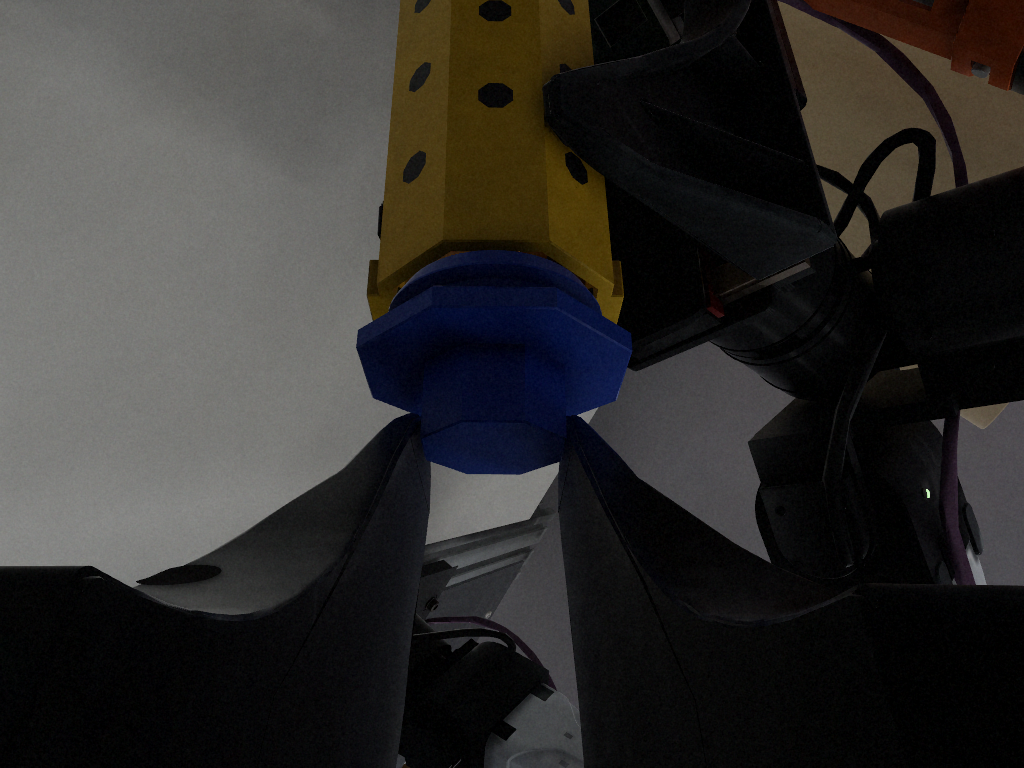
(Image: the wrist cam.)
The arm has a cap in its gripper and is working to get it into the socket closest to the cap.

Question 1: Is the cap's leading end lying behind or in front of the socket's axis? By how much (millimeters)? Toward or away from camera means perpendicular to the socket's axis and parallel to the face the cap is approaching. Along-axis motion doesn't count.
13 mm in front

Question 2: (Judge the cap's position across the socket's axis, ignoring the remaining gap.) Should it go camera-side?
No.

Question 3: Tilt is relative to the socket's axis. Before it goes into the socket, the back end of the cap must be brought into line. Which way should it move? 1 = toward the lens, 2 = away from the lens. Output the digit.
1

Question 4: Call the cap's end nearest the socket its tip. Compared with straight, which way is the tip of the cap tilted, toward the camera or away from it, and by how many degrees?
Toward the camera, 2°

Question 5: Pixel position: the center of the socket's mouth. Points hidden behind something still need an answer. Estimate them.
[495, 312]

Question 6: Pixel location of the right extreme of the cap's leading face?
[592, 306]

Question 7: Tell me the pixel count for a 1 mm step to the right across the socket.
4.9

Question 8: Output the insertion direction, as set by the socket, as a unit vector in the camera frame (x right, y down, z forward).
[-0.01, -0.88, 0.48]

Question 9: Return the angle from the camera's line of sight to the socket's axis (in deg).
56

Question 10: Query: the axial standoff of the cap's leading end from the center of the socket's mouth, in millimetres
7

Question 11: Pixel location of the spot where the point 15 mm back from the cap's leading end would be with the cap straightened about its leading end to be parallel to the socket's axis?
[496, 375]

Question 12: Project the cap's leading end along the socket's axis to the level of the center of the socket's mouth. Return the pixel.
[495, 274]
